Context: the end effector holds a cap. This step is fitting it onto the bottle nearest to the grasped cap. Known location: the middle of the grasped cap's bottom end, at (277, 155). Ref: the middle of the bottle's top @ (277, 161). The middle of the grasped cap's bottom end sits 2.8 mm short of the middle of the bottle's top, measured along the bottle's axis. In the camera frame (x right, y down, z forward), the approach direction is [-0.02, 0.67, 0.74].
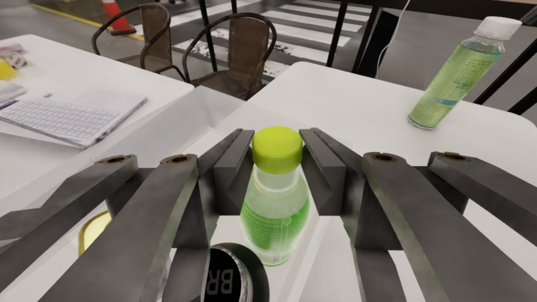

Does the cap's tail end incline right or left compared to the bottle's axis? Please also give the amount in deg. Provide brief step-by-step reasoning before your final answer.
Leading end at (277, 155)
10 mm back along its center line: (277, 143)
If it were straight, that would be at (278, 144)
The difference has a component of 1.1 px left
At about 1.7 px/mm, that's 1.1 / 1.7 = 0.6 mm
Its tail end leans asin(0.6 / 10) = 3° that way, so its leading end points right
Answer: left, 3°
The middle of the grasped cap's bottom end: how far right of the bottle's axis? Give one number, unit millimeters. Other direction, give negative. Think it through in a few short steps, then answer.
Leading end at (277, 155), bottle at (277, 161)
Gap along the axis ≈ 2.8 mm
Pushed straight on, it lands at (276, 158)
Its miss has a component of 0.4 px left
Scale that way ≈ 1.58 px/mm
Offset = 0.4 / 1.58 = 0.3 mm
Answer: -0.3
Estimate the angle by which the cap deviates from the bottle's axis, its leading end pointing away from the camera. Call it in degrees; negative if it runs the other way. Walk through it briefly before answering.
Leading end at (277, 155)
10 mm back along its center line: (277, 143)
If it were straight, that would be at (278, 144)
The difference has a component of 1.2 px away from the camera
At about 1.22 px/mm, that's 1.2 / 1.22 = 1.0 mm
Its tail end leans asin(1.0 / 10) = 6° that way, so its leading end points towards the camera
Answer: -6
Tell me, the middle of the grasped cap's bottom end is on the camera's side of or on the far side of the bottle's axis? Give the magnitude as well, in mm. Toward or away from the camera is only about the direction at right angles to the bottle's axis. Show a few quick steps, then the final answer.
Leading end at (277, 155), bottle at (277, 161)
Gap along the axis ≈ 2.8 mm
Pushed straight on, it lands at (276, 158)
Its miss has a component of 3.2 px away from the camera
Scale that way ≈ 1.22 px/mm
Offset = 3.2 / 1.22 = 2.6 mm
Answer: far side, 2.6 mm
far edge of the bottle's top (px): (278, 146)
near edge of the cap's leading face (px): (275, 174)
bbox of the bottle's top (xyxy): [256, 147, 297, 178]
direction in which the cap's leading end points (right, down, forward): [0.04, 0.74, 0.67]
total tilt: 7°
